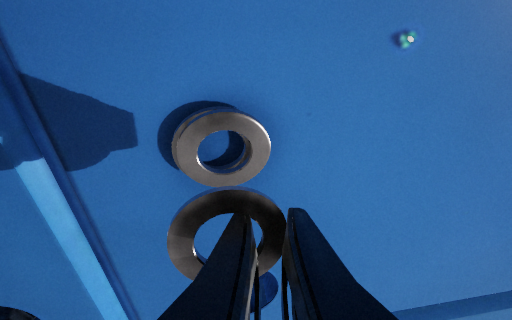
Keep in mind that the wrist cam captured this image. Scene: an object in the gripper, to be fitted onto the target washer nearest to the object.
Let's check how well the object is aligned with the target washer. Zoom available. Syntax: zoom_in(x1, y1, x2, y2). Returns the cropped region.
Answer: zoom_in(120, 30, 410, 320)
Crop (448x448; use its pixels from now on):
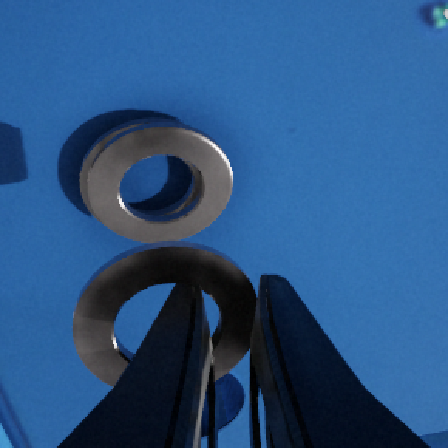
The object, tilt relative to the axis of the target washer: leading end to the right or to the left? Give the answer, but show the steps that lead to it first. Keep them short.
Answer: Leading end at (166, 318)
10 mm back along its center line: (173, 360)
If it were straight, that would be at (172, 369)
The difference has a component of 2.1 px to the right
At about 6.72 px/mm, that's 2.1 / 6.72 = 0.3 mm
Its tail end leans asin(0.3 / 10) = 2° that way, so its leading end points to the left
Answer: left
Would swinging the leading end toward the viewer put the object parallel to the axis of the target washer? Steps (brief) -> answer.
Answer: Leading end at (166, 318)
10 mm back along its center line: (173, 360)
If it were straight, that would be at (172, 369)
The difference has a component of 7.5 px toward the viewer
At about 4.13 px/mm, that's 7.5 / 4.13 = 1.8 mm
Its tail end leans asin(1.8 / 10) = 10° that way, so its leading end points away from the viewer
Answer: yes
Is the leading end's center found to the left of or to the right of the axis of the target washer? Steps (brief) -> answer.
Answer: Leading end at (166, 318), target washer at (161, 190)
Gap along the axis ≈ 33.9 mm
Pushed straight on, it lands at (152, 192)
Its miss has a component of 9.7 px to the left
Scale that way ≈ 4.88 px/mm
Offset = 9.7 / 4.88 = 2.0 mm
Answer: left
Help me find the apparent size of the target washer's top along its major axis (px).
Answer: 146
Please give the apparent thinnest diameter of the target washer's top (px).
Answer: 115
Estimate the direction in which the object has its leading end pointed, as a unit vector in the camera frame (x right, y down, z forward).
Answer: [-0.16, -0.46, 0.87]
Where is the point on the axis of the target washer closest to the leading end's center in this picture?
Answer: (179, 315)
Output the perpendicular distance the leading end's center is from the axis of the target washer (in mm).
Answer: 2.0
